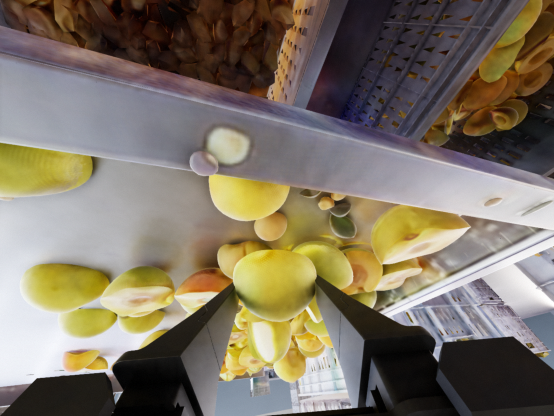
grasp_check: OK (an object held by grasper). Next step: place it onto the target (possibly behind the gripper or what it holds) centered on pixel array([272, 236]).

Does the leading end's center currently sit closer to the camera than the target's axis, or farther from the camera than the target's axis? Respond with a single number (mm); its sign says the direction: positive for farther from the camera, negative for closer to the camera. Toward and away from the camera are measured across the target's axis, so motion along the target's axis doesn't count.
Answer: 6.8
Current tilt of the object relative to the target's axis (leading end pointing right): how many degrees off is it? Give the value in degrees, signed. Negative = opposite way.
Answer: 3
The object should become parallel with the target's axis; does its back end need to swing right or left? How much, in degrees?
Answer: 3° right
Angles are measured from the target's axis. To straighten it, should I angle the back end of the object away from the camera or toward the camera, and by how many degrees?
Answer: Away from the camera, 16 degrees
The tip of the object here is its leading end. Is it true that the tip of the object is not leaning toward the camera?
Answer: Yes
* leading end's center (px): (274, 276)
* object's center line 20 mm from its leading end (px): (275, 299)
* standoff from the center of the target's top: 32.8 mm
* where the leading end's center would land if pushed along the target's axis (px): (270, 241)
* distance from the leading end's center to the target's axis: 7.1 mm
